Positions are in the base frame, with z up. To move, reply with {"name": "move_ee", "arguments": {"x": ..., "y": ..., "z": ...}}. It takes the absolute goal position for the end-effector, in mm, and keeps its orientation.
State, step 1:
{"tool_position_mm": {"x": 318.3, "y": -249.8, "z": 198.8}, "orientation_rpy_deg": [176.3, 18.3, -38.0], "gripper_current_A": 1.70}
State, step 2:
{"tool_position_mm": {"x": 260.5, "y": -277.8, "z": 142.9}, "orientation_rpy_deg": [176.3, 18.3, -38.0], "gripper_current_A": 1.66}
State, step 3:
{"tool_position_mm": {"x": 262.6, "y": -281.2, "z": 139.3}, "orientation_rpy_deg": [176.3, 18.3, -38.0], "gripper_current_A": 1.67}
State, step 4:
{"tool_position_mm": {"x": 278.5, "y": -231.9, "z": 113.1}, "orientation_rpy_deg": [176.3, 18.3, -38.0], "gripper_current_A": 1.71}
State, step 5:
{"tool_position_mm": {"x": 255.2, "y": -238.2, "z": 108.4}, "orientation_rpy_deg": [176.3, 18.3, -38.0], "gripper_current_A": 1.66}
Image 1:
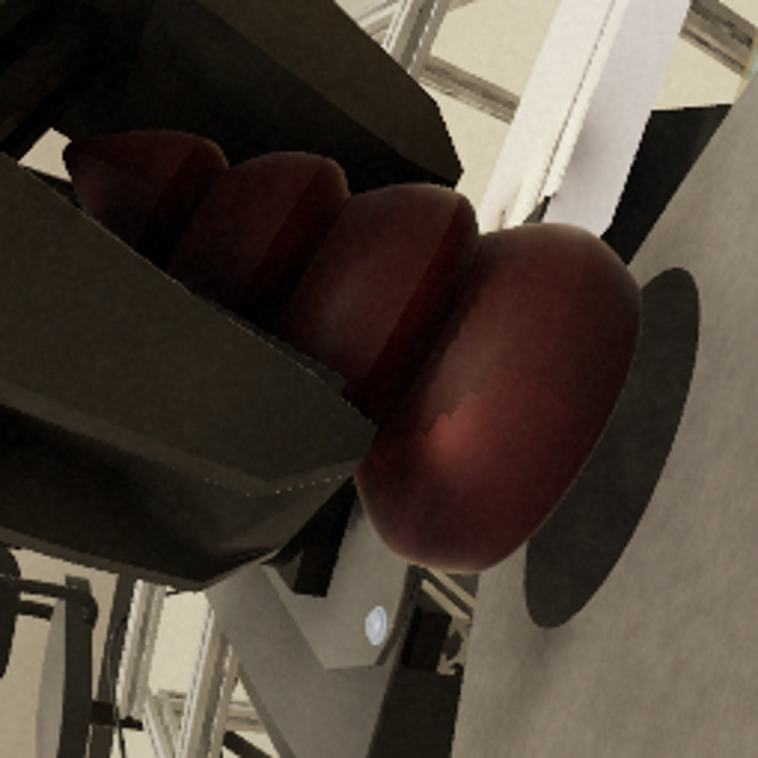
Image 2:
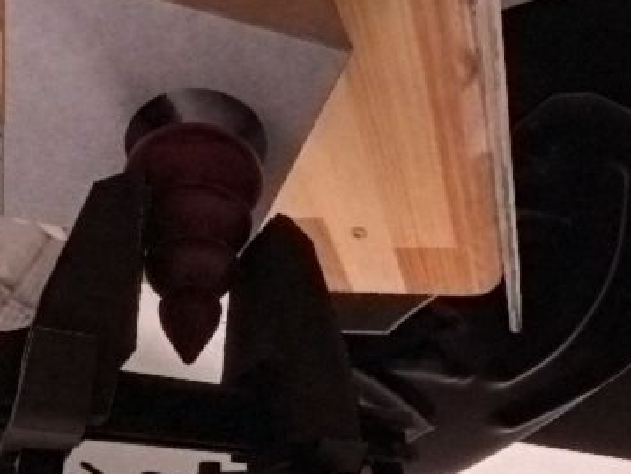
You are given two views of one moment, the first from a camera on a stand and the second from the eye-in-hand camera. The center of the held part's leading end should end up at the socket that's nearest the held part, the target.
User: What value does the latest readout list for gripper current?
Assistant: 1.66 A
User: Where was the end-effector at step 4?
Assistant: {"x": 278.5, "y": -231.9, "z": 113.1}
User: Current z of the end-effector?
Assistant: 108.4 mm
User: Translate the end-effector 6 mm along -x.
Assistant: {"name": "move_ee", "arguments": {"x": 249.2, "y": -238.2, "z": 108.4}}
